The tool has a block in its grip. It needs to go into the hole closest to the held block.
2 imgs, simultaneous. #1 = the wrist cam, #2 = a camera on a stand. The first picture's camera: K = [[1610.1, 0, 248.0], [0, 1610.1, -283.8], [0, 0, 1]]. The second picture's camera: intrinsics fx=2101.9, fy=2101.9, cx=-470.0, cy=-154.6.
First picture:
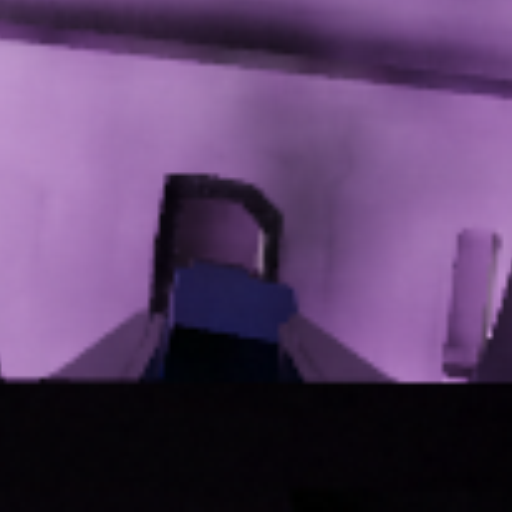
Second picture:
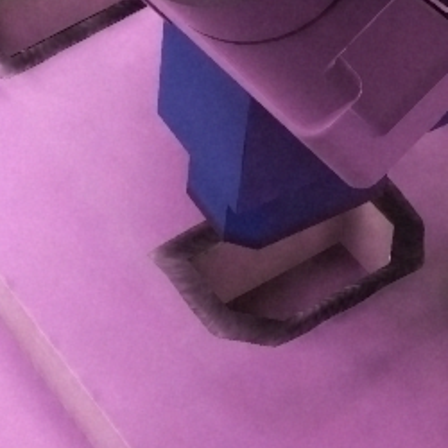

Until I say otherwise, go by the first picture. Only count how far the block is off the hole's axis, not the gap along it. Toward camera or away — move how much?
2.0 mm toward the camera.
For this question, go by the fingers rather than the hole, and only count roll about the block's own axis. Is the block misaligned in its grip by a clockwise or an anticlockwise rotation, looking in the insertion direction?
Clockwise
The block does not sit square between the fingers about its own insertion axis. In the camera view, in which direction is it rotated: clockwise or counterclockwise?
Clockwise
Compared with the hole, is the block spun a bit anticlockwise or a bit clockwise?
clockwise
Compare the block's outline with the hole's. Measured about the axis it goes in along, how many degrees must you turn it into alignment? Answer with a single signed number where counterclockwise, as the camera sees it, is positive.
+4 degrees
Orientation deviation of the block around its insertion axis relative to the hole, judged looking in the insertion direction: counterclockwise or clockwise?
clockwise
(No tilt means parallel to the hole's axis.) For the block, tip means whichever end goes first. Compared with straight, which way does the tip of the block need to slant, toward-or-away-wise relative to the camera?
Toward the camera
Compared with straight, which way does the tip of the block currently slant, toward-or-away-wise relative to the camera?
Away from the camera
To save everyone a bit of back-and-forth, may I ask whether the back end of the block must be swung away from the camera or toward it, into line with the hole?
Away
